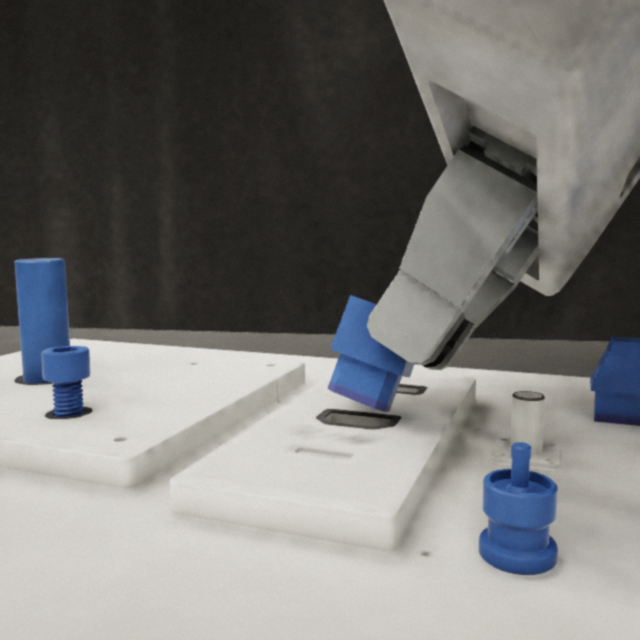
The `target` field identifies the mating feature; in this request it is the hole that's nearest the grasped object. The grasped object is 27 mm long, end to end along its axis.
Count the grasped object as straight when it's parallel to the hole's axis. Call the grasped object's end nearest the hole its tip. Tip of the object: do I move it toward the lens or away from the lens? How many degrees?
Away from the lens, 11°
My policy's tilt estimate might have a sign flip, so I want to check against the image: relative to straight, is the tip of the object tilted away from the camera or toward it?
The tip is tilted toward the camera.
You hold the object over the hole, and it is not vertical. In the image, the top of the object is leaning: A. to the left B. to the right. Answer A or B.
B
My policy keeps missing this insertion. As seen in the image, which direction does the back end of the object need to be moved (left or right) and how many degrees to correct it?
Left, 20 degrees
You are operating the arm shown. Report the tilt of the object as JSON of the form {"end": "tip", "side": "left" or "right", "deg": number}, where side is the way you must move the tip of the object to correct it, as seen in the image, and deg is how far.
{"end": "tip", "side": "right", "deg": 20}
